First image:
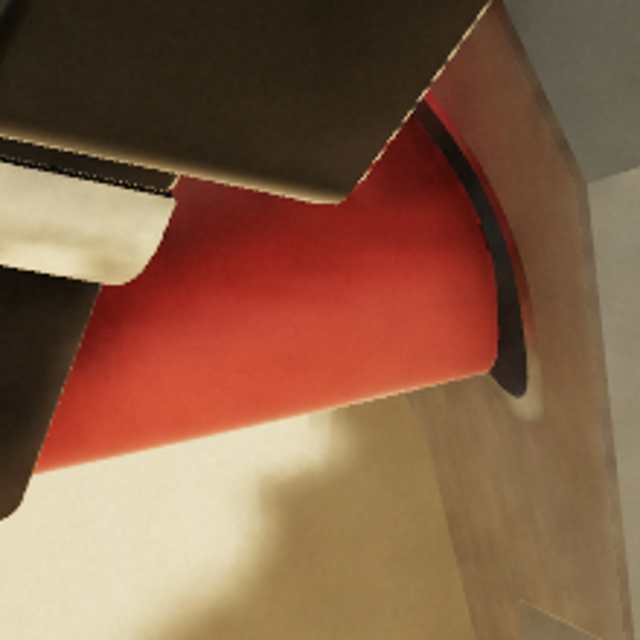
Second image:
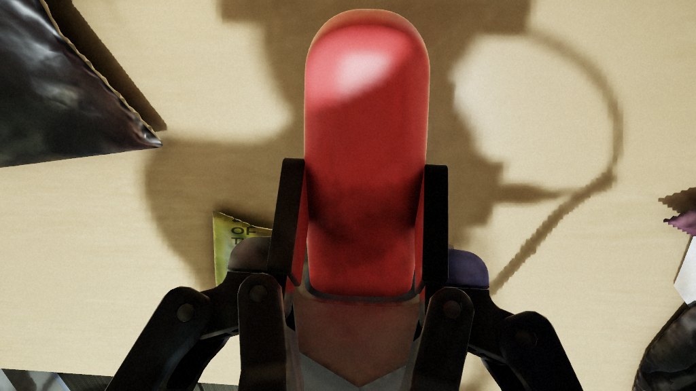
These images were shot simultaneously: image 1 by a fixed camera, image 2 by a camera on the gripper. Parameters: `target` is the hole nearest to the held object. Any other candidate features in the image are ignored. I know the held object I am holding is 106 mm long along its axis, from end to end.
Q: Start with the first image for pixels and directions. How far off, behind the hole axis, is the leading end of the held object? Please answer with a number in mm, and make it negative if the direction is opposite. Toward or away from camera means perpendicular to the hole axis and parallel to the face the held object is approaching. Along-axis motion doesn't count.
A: -0.6
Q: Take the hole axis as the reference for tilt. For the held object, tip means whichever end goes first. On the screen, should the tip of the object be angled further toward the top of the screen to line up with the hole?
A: Yes
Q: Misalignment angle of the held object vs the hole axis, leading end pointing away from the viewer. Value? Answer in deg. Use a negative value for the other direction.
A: 4
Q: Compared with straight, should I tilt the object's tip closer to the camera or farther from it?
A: Closer to the camera.
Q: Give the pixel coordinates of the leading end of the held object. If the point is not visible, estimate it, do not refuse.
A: [416, 201]
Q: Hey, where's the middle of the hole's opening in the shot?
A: [426, 198]
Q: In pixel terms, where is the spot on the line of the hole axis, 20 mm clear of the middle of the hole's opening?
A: [218, 261]
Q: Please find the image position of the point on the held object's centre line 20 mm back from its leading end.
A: [205, 246]
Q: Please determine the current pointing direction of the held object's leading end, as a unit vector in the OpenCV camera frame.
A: [0.90, -0.27, 0.33]
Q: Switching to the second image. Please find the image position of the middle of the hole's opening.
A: [362, 278]
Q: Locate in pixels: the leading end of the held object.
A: [360, 277]
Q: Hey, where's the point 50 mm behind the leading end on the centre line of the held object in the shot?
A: [363, 184]
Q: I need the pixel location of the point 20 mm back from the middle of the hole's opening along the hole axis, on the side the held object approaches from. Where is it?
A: [363, 242]
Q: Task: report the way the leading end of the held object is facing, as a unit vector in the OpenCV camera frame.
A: [0.00, 0.76, 0.65]
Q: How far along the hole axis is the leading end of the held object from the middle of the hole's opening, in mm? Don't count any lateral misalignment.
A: 1.1 mm
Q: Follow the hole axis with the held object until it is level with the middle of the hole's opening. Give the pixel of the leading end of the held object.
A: [360, 279]
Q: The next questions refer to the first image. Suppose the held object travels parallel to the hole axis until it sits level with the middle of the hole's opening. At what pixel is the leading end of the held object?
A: [427, 197]
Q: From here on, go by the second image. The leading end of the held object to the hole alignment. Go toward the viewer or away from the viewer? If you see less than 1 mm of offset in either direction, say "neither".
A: neither
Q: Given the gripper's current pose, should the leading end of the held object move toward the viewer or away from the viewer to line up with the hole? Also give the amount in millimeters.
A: Away, 0.3 mm
